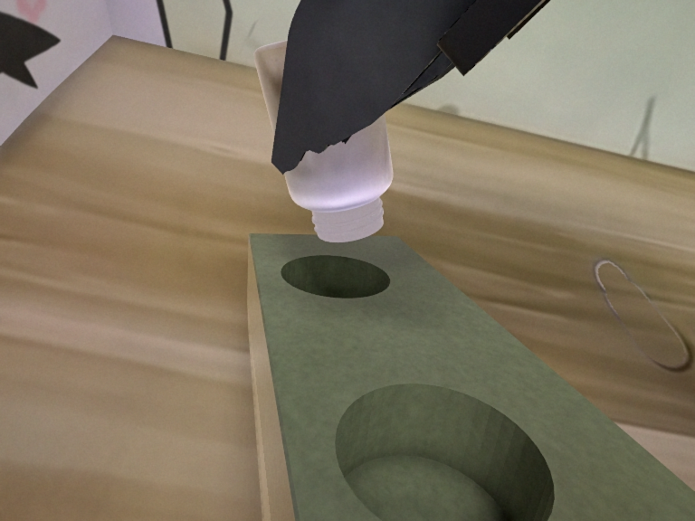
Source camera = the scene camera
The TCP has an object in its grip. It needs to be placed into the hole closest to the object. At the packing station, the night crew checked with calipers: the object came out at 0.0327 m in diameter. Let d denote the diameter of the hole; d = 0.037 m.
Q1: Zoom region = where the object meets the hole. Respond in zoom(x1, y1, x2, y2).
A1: zoom(210, 70, 440, 300)
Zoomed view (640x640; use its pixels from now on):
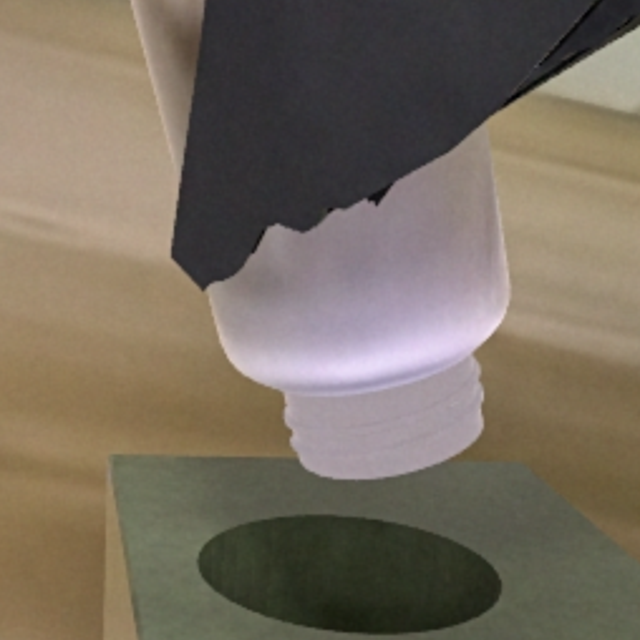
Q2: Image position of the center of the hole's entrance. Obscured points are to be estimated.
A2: (350, 567)
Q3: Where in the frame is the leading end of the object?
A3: (390, 437)
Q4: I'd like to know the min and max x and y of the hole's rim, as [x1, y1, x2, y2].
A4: [198, 515, 500, 634]
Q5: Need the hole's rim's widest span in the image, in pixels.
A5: 305 px
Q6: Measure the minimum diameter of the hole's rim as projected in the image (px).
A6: 115 px
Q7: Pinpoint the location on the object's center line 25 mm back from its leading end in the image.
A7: (347, 227)
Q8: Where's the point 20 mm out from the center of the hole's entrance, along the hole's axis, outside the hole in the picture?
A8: (366, 409)
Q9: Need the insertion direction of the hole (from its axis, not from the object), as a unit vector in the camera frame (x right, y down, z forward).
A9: [-0.10, 0.93, 0.35]
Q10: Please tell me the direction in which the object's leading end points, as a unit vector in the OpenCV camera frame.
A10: [0.19, 0.88, 0.45]
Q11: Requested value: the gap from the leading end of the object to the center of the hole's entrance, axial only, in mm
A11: 17 mm
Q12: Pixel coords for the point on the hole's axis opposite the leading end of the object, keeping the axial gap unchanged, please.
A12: (364, 435)
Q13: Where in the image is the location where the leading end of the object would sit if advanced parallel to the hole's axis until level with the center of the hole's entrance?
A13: (376, 569)
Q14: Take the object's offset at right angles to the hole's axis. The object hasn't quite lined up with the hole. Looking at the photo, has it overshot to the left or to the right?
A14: It has overshot to the right.
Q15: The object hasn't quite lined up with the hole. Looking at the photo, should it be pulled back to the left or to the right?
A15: It should be pulled back to the left.
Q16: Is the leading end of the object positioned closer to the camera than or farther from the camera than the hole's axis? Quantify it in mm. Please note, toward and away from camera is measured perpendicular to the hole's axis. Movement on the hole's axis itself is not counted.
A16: 0 mm
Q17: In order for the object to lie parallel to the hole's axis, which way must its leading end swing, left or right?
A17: left
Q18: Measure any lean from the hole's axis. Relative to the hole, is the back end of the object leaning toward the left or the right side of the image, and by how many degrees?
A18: Toward the left side, 16 degrees
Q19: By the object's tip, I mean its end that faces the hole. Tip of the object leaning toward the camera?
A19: No
